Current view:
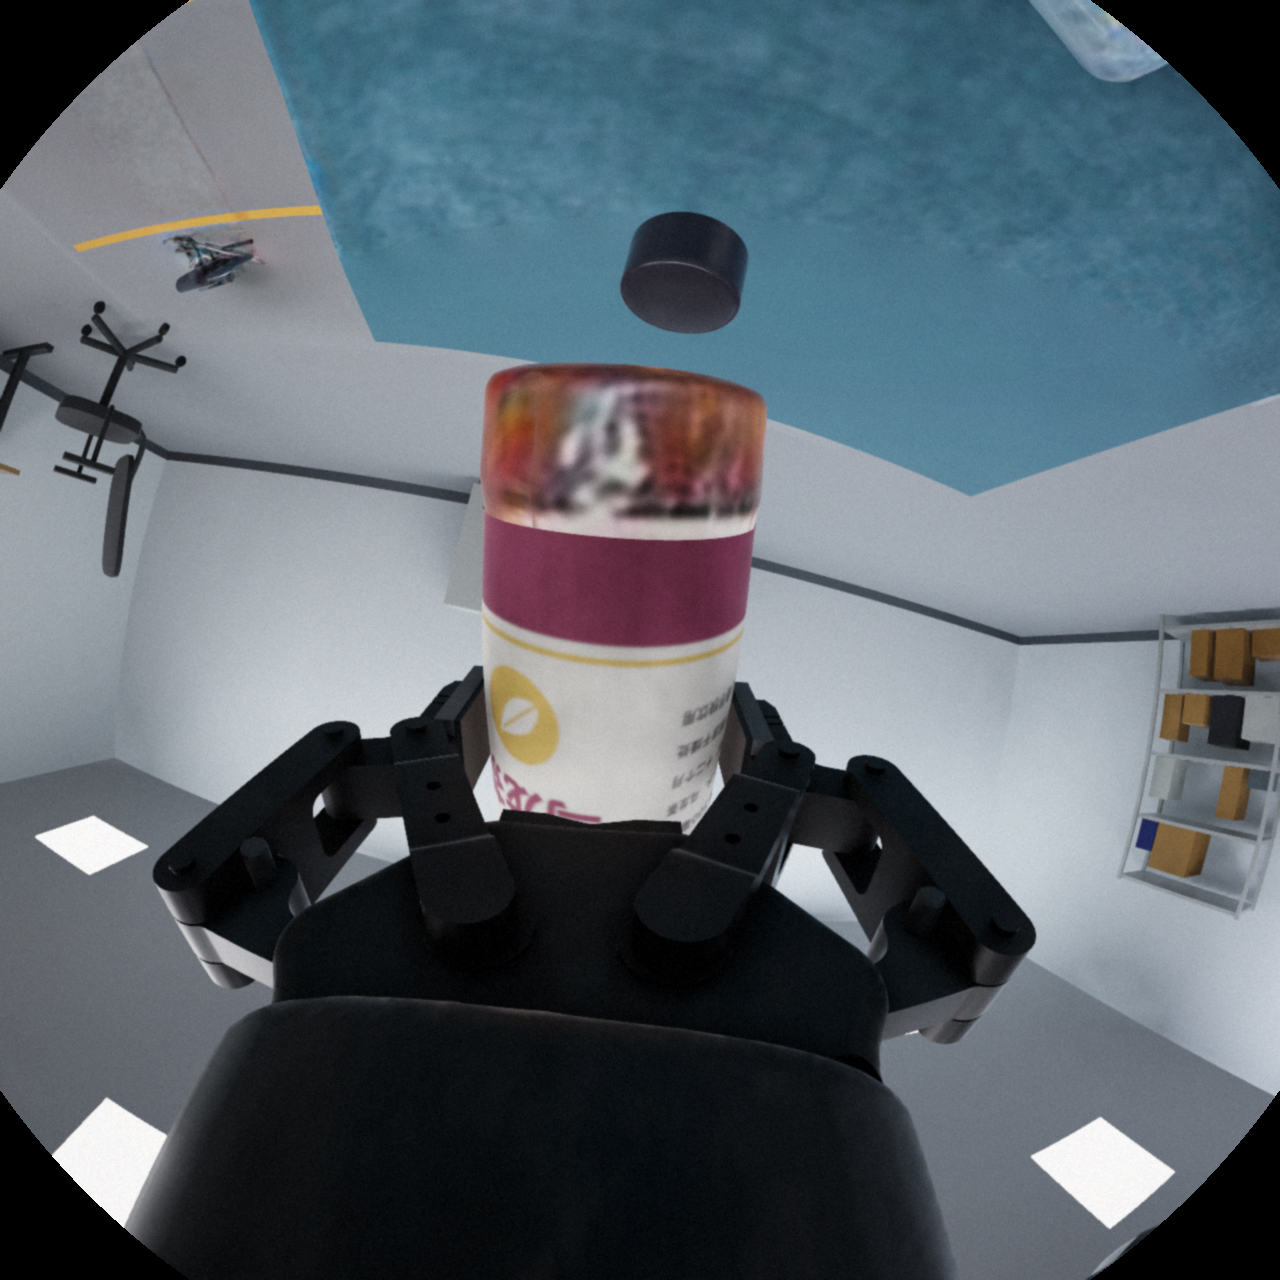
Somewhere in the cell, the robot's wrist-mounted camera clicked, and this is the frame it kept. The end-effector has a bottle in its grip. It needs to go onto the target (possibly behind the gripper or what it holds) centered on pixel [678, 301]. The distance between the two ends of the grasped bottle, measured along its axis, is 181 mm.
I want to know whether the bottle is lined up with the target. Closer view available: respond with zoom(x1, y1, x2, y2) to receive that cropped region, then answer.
zoom(210, 50, 940, 780)
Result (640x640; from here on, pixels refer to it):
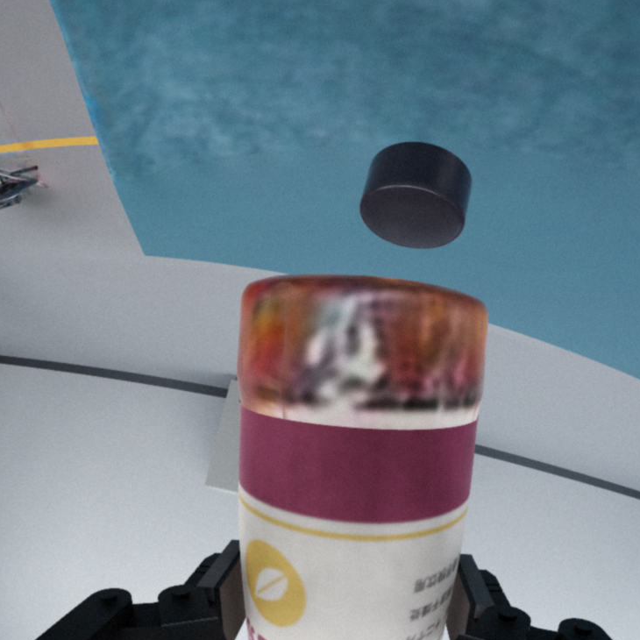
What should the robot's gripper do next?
Tilt the bottle's back end 8.6 degrees left and 26.3 degrees to the near side, pivoting on its leading end. Shift the bottle 7.6 mm right and 1.6 mm to the far side. Then push it straight on.
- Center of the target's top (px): (410, 220)
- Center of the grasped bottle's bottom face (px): (365, 283)
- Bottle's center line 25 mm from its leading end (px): (358, 377)
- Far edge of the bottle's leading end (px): (360, 290)
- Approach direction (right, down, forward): [0.20, -0.98, 0.06]
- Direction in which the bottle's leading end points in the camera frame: [0.08, -0.91, -0.40]
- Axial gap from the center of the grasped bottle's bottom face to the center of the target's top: 25.8 mm
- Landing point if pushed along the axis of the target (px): (385, 211)
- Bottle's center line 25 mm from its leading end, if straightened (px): (344, 370)
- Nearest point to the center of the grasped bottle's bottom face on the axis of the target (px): (393, 293)
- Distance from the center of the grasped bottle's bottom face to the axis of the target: 7.7 mm
